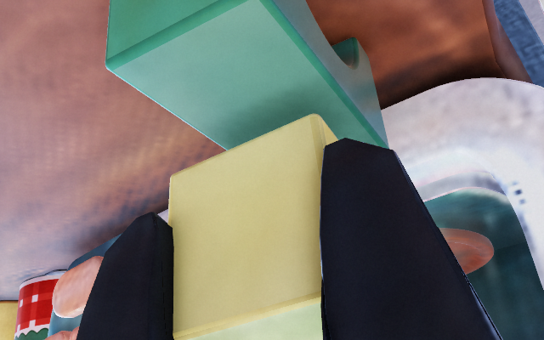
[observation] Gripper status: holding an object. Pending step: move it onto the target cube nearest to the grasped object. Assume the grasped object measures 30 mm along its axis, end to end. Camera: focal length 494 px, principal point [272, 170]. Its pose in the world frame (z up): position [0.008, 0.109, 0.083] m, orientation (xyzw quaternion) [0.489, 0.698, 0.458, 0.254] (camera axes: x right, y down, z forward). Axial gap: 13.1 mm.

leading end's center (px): [279, 183]
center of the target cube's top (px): [273, 119]
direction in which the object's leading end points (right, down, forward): [-0.08, -0.81, 0.59]
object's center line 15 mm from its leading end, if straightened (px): [287, 260]
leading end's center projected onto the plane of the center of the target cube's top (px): [272, 124]

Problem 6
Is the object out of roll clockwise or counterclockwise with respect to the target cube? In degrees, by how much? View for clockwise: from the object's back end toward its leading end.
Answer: 1 deg clockwise

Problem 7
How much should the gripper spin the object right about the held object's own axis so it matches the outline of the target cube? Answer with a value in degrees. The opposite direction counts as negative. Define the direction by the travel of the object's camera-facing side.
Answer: -1

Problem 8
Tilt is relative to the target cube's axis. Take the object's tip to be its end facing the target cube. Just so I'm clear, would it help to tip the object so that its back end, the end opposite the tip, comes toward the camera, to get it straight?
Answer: No

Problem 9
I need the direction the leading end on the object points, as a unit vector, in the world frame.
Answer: [0.14, 0.07, -0.99]

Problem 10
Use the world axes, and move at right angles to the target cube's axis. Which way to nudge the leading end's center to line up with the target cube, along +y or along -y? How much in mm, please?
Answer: 0.5 mm -y

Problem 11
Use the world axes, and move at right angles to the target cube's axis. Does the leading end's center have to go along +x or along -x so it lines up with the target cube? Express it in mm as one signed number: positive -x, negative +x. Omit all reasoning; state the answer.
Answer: 1.7

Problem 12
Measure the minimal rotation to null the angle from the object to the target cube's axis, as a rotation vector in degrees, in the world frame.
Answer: [-4, 8, 0]

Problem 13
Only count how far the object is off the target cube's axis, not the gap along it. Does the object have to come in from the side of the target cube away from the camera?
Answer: Yes

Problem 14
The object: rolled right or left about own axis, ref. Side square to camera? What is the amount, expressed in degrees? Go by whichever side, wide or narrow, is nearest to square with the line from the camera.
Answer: 26 deg left

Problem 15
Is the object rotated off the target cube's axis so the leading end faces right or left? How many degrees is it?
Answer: 0 deg
